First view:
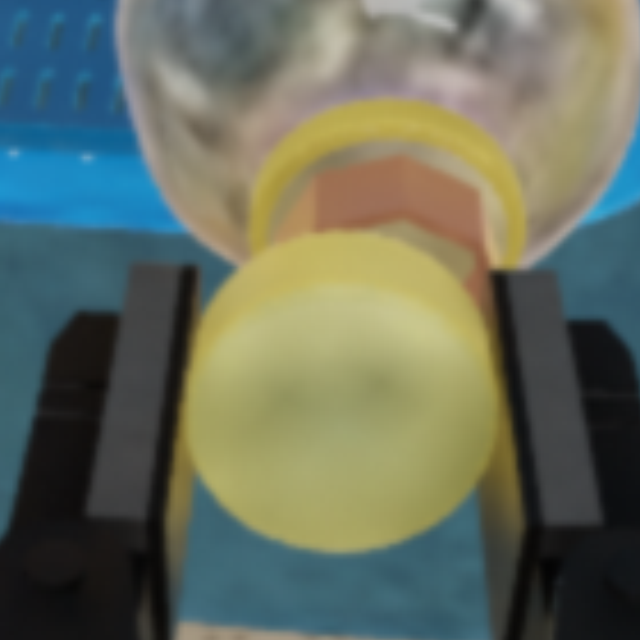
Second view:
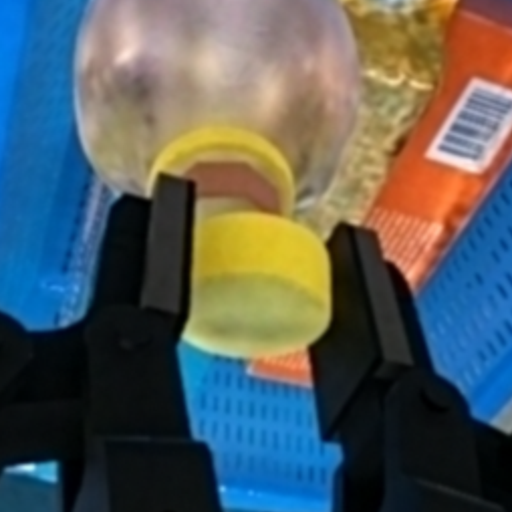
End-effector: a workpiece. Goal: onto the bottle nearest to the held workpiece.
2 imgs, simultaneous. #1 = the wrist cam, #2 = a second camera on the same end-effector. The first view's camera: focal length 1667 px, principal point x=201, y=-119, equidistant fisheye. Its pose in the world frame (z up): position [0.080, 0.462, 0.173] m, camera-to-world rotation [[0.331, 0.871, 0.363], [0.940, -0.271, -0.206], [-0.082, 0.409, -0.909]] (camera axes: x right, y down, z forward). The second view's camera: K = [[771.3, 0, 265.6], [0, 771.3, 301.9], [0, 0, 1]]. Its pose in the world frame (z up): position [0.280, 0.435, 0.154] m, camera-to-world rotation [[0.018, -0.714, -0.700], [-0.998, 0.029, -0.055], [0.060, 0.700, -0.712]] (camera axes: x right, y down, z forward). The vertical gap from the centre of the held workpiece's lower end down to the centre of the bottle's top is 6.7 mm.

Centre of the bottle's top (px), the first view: x=388, y=303
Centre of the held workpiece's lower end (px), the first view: x=341, y=361
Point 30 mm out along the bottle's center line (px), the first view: x=391, y=512
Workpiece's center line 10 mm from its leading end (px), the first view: x=341, y=408
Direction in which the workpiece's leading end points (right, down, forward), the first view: [0.08, -0.18, 0.98]
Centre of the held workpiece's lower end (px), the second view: x=250, y=258
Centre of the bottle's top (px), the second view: x=222, y=239
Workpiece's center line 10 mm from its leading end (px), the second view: x=248, y=304
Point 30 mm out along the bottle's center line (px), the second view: x=226, y=355
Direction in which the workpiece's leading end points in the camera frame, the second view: [0.02, -0.84, 0.54]
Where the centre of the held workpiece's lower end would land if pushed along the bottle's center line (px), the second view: x=249, y=236
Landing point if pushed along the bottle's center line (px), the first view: x=342, y=318
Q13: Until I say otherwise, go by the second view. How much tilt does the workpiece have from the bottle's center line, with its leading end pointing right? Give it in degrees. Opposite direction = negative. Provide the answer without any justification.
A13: 4.8
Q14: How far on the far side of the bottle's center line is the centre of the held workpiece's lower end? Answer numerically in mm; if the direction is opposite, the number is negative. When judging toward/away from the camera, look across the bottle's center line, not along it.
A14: -0.5
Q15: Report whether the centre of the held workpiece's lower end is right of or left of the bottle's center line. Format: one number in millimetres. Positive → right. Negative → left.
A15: 5.1
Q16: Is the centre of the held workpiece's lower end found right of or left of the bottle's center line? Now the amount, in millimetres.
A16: Right, 5.1 mm
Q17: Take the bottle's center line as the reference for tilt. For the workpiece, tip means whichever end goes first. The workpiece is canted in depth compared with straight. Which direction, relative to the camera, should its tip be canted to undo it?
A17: Away from the camera
